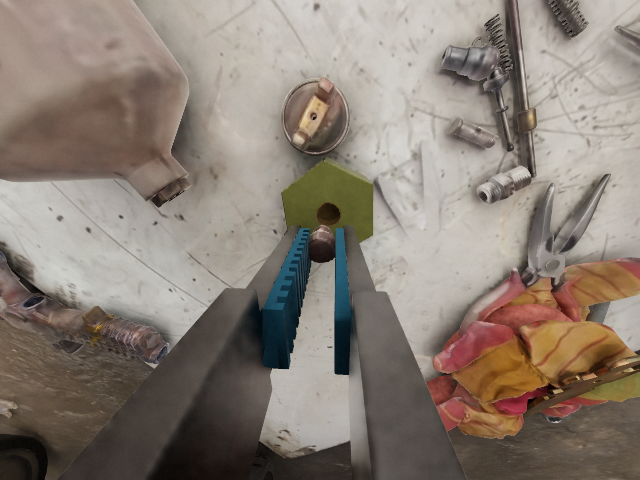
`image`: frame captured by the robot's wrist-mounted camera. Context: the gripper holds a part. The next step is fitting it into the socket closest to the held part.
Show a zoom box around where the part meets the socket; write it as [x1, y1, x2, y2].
[270, 160, 370, 260]
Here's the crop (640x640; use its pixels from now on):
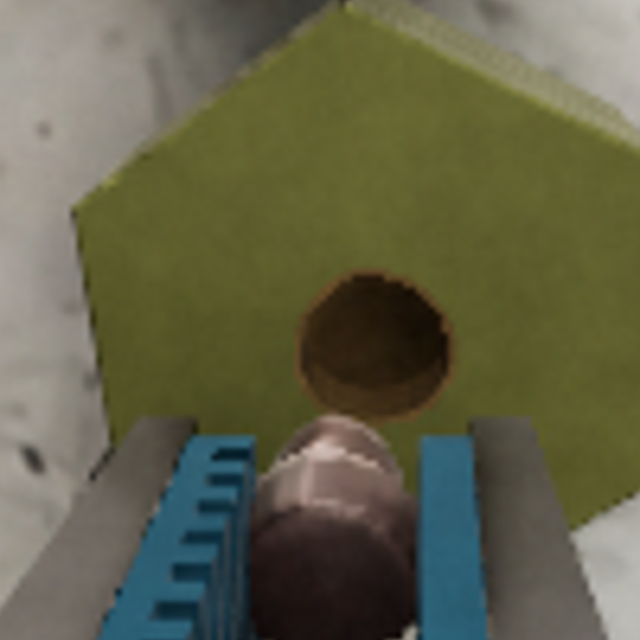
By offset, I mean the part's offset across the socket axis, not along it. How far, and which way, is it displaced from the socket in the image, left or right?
2 mm left
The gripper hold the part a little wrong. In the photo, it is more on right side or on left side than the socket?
Left side
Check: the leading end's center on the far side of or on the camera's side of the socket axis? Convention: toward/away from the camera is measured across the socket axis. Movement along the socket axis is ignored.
camera's side
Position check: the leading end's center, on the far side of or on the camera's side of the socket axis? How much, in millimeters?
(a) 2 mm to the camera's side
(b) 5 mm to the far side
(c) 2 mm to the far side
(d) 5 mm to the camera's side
a
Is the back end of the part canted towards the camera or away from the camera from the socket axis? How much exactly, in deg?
9° away
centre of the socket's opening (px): (373, 350)
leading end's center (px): (337, 462)
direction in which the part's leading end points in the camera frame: [0.06, -0.54, 0.84]
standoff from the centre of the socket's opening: 30 mm
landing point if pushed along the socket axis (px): (356, 330)
